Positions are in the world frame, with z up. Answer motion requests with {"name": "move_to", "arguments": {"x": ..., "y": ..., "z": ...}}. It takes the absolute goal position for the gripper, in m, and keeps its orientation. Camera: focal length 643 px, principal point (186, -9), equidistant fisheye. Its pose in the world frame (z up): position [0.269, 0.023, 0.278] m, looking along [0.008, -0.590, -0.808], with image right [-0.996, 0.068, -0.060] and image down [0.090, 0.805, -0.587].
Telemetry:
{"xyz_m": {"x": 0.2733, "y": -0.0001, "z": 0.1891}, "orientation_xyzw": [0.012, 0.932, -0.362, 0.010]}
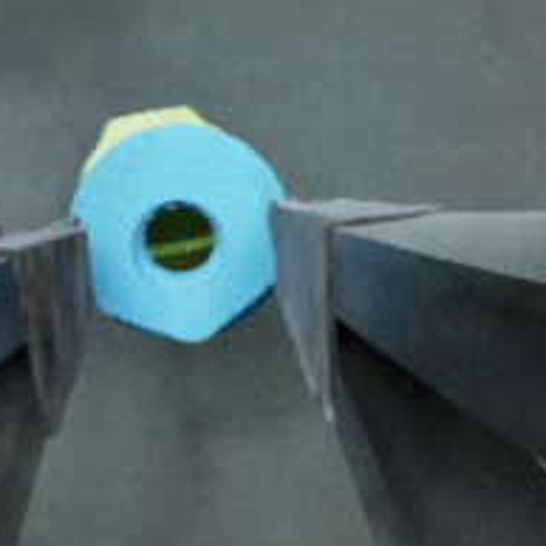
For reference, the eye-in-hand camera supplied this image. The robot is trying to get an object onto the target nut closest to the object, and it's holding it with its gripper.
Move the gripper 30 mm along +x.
{"name": "move_to", "arguments": {"x": 0.3033, "y": -0.0001, "z": 0.1891}}
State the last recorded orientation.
[0.012, 0.932, -0.362, 0.010]
